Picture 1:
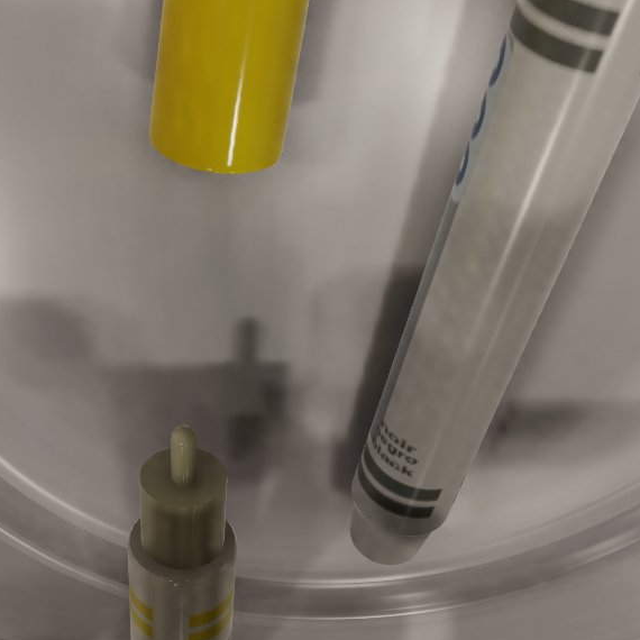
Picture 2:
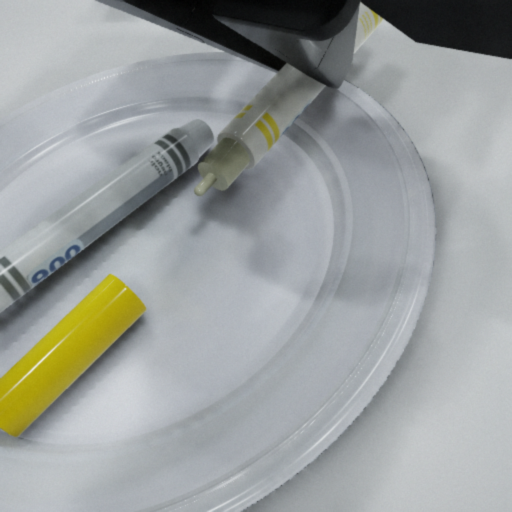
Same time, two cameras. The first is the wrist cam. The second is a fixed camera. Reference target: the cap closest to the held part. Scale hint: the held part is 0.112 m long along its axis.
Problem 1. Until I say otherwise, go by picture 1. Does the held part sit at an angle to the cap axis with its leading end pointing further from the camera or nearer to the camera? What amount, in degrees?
2° nearer
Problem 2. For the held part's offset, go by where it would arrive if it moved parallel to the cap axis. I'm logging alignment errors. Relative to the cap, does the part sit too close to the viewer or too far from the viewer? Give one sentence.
It sits too close to the viewer.
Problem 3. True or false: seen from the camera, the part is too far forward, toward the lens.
True
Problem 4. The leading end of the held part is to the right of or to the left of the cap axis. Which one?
Right
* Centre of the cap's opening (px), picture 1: (215, 142)
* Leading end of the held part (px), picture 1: (184, 428)
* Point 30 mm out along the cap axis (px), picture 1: (183, 367)
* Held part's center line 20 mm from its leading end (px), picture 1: (182, 543)
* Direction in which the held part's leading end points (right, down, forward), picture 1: [0.01, -0.77, -0.64]
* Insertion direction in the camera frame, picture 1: [0.11, -0.77, -0.62]
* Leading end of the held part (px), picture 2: (196, 194)
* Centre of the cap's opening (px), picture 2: (128, 292)
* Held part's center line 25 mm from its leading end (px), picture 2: (246, 139)
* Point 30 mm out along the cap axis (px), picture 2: (201, 220)
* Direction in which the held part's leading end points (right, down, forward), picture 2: [-0.57, 0.72, -0.40]
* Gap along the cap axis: 0.0320 m
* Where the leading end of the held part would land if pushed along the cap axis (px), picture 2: (113, 272)
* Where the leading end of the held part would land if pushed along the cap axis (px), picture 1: (220, 184)
